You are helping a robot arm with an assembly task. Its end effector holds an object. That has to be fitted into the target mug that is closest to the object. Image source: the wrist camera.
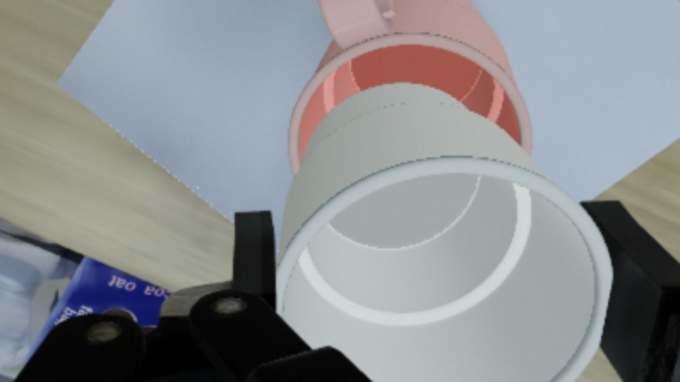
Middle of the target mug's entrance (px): (405, 152)
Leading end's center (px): (393, 171)
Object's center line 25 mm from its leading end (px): (407, 216)
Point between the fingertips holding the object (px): (415, 241)
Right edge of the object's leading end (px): (486, 173)
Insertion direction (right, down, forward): [0.20, -0.59, 0.78]
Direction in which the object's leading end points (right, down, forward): [0.03, -0.52, 0.86]
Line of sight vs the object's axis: 25.1°
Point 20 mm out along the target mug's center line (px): (401, 191)
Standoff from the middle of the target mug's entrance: 9.2 mm
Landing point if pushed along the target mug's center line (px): (395, 154)
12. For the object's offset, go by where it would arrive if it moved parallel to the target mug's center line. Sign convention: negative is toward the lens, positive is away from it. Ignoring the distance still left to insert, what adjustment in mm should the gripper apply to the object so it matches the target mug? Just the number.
-0.8
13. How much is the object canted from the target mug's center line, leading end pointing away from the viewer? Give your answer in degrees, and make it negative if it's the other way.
+6.1
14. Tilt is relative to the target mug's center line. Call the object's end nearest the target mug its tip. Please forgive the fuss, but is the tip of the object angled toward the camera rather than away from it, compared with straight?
No
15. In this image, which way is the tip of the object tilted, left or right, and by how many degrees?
Left, 9.9 degrees
